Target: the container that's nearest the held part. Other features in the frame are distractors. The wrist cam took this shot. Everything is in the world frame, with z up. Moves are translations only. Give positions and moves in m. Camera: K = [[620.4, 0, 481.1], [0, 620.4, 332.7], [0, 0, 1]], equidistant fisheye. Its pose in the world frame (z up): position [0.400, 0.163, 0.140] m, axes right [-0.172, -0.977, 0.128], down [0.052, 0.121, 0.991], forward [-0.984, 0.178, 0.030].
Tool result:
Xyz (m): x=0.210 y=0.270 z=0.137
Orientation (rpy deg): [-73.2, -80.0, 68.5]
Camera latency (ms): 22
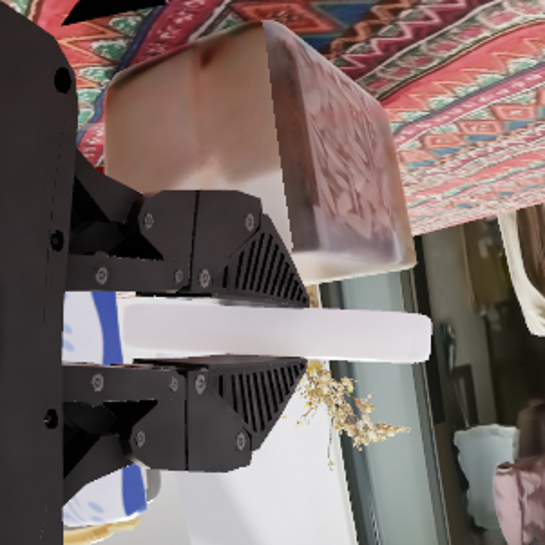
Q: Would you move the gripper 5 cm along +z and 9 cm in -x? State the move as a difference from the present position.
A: x=-0.090 y=0.000 z=0.050

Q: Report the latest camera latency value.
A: 22 ms
